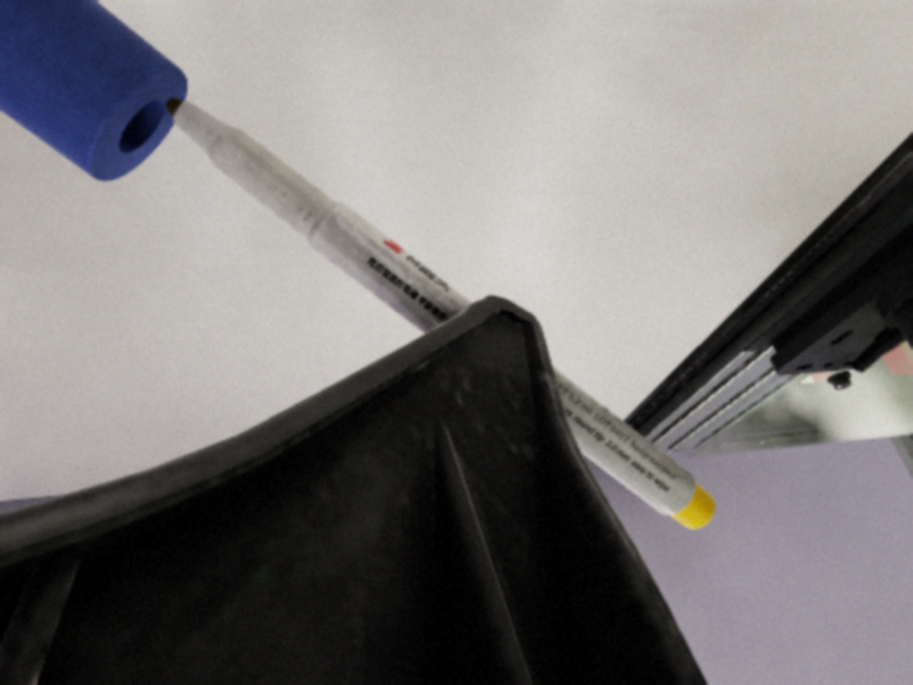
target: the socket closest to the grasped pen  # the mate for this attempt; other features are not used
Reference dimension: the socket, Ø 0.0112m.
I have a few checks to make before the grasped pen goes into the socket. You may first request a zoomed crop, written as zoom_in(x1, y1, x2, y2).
zoom_in(40, 0, 350, 310)
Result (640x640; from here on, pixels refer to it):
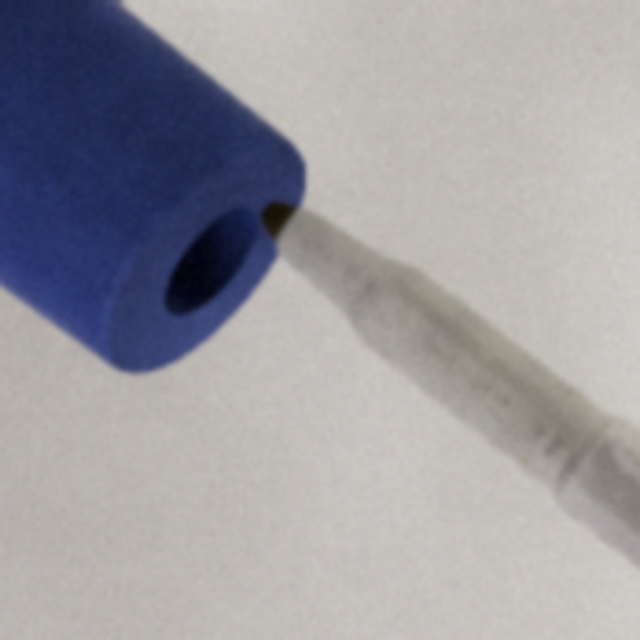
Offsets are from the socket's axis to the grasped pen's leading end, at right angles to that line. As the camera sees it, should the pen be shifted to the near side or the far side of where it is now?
the far side
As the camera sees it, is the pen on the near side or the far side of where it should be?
the near side
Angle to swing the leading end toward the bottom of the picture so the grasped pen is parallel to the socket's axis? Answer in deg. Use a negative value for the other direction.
-1
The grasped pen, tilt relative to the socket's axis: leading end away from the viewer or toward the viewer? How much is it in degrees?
away, 1 degree
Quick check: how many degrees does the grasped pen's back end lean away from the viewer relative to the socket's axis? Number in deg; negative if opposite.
-1
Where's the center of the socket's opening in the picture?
(212, 262)
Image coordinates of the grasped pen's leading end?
(266, 209)
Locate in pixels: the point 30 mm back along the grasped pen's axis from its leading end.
(573, 446)
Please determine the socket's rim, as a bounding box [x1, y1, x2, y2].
[164, 207, 258, 315]
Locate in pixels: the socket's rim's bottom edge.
(171, 314)
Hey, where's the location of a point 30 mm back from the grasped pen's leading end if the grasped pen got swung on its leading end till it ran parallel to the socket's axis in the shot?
(572, 449)
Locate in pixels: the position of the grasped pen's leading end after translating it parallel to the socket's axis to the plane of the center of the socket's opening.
(239, 188)
